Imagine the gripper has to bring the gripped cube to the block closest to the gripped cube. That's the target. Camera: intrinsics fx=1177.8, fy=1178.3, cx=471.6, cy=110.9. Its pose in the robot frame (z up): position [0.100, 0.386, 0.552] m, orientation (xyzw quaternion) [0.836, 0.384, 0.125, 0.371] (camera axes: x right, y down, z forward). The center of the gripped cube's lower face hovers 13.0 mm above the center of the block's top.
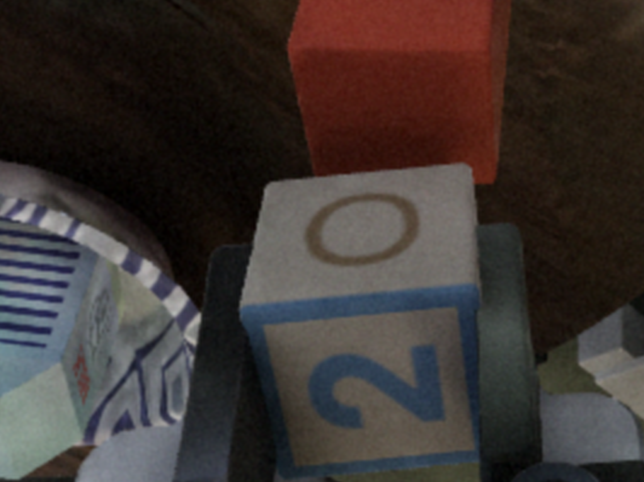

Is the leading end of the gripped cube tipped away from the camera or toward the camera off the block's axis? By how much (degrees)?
18° away
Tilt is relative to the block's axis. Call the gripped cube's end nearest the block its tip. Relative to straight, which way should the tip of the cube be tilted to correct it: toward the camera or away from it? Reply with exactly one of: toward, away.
toward
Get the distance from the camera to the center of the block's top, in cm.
17.8 cm
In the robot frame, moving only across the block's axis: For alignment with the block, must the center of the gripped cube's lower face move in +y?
yes
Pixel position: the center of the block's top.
(395, 120)
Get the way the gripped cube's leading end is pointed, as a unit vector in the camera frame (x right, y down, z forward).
[-0.04, -0.48, 0.88]
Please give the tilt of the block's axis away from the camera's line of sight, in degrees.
47
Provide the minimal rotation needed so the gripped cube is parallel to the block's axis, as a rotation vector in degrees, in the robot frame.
[16, 8, 0]
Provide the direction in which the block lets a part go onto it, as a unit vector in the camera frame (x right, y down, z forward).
[0.08, -0.72, 0.69]
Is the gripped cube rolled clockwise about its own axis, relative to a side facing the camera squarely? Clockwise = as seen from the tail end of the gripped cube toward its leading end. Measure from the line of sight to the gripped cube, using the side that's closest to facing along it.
no
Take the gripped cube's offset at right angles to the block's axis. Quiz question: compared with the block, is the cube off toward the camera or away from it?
Away from it
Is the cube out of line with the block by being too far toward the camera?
No
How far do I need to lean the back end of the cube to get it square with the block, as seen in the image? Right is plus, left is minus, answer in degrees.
-4°
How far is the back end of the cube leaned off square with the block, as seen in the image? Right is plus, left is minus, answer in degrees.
4°
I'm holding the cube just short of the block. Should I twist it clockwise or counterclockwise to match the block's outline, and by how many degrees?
Clockwise, 3 degrees.
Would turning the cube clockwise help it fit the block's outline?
Yes.
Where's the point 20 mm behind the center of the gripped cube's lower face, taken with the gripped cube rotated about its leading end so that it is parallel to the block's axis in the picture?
(362, 366)
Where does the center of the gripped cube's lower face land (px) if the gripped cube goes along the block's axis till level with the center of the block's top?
(391, 188)
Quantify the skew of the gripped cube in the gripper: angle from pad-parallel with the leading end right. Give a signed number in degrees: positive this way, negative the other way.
0
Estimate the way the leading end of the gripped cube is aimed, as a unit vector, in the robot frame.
[0.14, -0.28, -0.95]
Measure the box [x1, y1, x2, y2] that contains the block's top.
[283, 46, 496, 187]
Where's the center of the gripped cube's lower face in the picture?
(381, 253)
